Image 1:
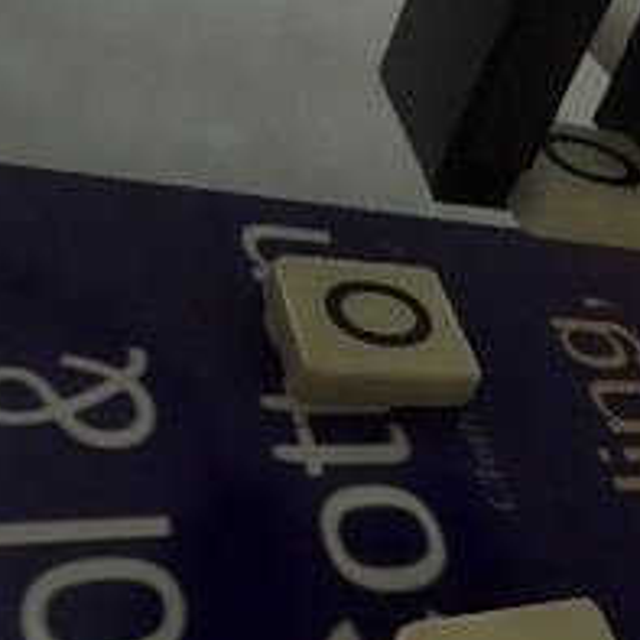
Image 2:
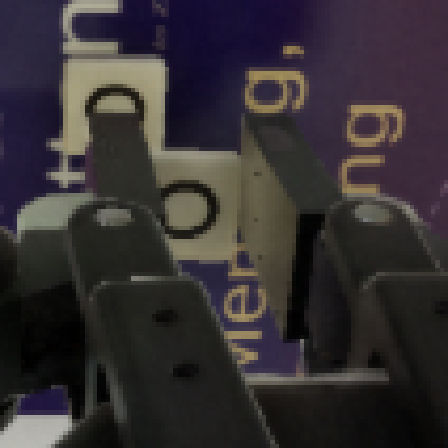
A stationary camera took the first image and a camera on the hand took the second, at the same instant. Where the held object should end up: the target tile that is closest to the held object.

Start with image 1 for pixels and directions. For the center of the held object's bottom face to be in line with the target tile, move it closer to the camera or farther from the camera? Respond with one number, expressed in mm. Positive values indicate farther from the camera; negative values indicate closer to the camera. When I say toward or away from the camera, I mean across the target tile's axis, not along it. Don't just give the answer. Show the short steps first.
Image 1: leading end at (574, 197), target tile at (379, 312)
Image 2: leading end at (181, 201), target tile at (115, 110)
Let g be the gap along the axis, d the offset away from image 1's camera, and s the offset to the right in image 1
s ≈ 12.9 mm
In image 1 it looks 17.3 mm out along the axis: 0.83 g + 0.56 d - 0.03 s = 17.3
In image 2 it looks 18.4 mm out along the axis: 0.36 g - 0.61 d + 0.71 s = 18.4
Solving: g = 22.6 mm, d = -1.8 mm
Final answer: 1.8
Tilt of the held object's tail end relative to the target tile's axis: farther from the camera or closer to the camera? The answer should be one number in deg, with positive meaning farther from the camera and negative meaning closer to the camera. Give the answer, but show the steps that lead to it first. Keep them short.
If it were straight, the held object would be seen about 65° from end-on
It's seen about 68° from end-on
Its tail end leans 68 - 65 = 3° farther from the camera, so its leading end points closer to the camera
Final answer: 3
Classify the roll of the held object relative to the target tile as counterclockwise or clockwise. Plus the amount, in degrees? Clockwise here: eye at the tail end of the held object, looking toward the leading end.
1° clockwise
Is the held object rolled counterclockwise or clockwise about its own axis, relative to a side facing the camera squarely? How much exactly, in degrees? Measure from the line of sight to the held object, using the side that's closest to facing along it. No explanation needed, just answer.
34° counterclockwise
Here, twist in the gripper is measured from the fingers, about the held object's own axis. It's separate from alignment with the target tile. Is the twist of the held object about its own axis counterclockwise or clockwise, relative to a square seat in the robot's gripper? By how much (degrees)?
1° clockwise
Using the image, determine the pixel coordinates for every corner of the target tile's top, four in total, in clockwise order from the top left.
(271, 248), (436, 264), (489, 377), (308, 372)
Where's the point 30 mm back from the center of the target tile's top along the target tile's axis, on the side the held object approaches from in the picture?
(490, 75)
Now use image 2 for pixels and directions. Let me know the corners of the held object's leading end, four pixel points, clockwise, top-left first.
(129, 147), (240, 150), (229, 252), (123, 251)
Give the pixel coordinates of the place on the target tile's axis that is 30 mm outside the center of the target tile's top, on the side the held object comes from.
(132, 173)
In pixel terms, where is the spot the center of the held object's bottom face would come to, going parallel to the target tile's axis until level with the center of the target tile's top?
(163, 152)
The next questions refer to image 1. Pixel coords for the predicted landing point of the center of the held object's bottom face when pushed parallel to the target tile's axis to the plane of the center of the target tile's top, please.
(486, 370)
